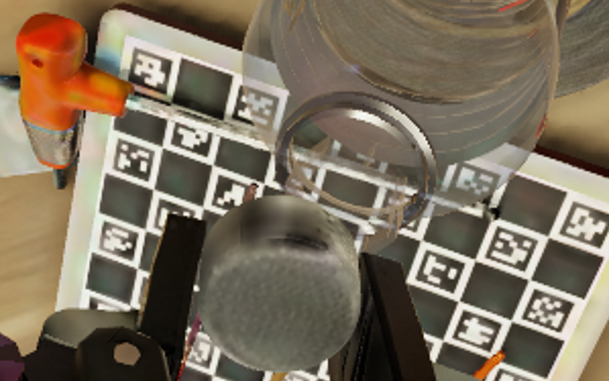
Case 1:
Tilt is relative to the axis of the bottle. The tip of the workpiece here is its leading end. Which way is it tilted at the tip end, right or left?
left
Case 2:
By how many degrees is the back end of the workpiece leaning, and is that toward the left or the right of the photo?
14°, toward the right.
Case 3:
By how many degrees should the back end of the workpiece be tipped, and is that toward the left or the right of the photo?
14°, toward the left.
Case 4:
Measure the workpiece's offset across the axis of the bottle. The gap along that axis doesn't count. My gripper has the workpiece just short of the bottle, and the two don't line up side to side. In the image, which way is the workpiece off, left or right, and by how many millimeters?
Left, 5.9 mm
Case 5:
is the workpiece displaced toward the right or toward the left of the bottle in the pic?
toward the left
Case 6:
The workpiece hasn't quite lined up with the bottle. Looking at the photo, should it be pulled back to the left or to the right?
It should be pulled back to the right.
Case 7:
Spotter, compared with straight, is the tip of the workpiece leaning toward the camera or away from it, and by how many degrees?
Away from the camera, 6°
